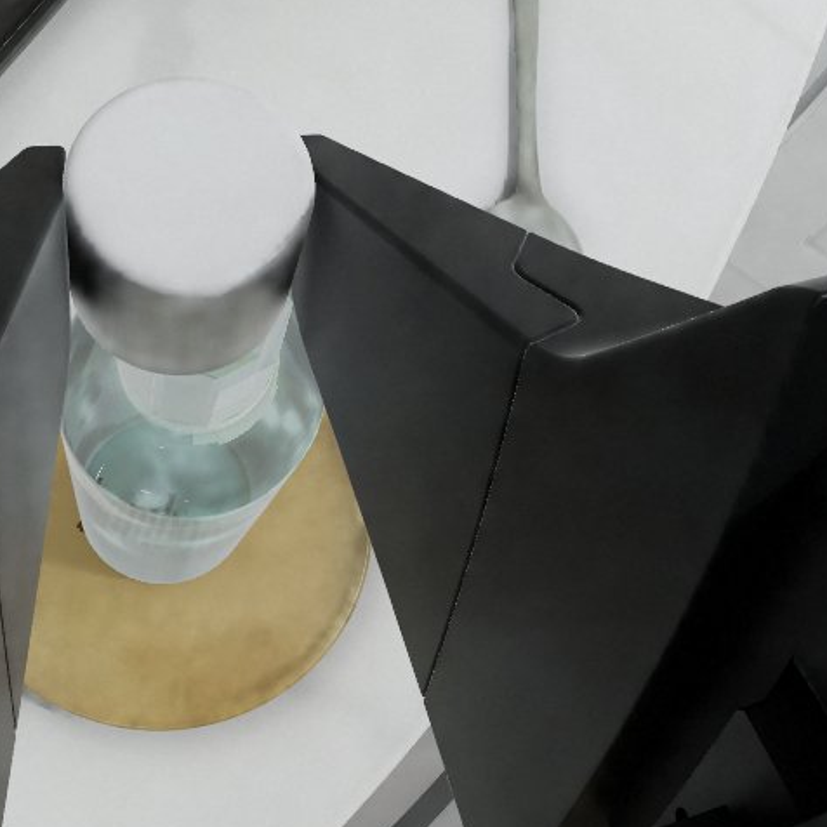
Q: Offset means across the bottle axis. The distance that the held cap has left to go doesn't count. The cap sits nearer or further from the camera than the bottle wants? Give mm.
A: Further, 2.3 mm.
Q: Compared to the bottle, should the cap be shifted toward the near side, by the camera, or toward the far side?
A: Toward the near side, 2.3 mm.
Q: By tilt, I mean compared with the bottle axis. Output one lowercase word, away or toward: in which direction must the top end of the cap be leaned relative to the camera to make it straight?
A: toward
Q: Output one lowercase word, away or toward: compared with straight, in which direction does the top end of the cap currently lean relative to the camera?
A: away
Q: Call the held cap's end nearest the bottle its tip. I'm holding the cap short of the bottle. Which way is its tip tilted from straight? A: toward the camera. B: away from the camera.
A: A
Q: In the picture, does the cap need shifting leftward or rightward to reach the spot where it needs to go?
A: It needs shifting rightward.
